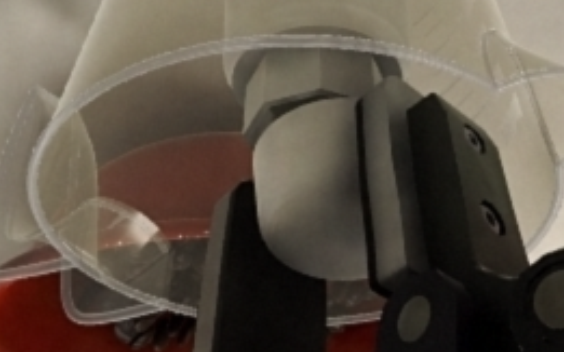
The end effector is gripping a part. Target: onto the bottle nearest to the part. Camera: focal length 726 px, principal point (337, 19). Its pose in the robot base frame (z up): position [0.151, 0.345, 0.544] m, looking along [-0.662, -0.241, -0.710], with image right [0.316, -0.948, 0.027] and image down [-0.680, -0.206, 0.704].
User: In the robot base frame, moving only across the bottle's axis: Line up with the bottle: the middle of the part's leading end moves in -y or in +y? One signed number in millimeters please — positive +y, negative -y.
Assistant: +5.5

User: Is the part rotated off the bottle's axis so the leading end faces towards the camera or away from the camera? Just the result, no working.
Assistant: Away

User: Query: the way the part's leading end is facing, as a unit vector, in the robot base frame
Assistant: [-0.12, -0.03, -0.99]

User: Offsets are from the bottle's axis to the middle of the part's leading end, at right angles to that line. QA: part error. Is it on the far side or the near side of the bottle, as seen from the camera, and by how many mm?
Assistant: Far side, 4.3 mm

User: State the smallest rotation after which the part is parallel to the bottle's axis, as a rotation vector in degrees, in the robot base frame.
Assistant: [2, -7, 0]

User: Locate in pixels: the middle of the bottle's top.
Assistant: (318, 136)

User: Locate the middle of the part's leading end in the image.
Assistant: (343, 162)

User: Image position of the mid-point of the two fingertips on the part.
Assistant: (336, 158)

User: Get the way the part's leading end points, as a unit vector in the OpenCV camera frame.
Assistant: [-0.04, -0.61, 0.79]

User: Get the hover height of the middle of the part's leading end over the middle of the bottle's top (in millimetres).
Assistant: 2.7 mm

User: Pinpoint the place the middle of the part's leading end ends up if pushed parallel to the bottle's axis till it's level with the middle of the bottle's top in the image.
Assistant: (342, 150)

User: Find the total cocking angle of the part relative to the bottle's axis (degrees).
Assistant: 7 degrees
